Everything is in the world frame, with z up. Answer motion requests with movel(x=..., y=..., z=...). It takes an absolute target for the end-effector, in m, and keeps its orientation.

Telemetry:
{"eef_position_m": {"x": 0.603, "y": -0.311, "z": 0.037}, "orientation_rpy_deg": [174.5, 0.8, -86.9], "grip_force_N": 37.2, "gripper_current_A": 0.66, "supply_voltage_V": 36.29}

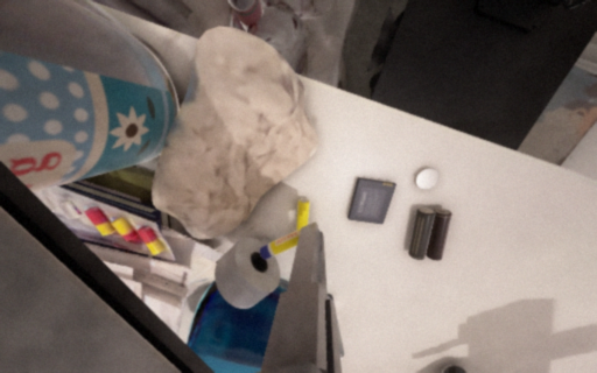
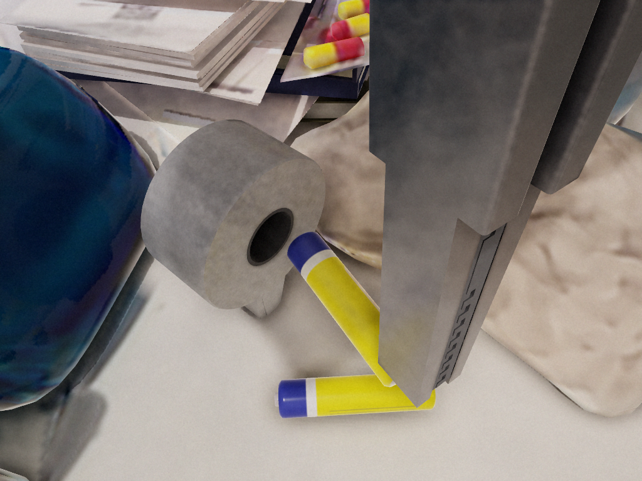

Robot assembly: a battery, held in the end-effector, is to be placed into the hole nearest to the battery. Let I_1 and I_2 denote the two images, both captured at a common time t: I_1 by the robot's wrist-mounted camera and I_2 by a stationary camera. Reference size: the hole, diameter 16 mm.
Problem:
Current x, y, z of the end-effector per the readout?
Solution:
{"x": 0.603, "y": -0.311, "z": 0.037}
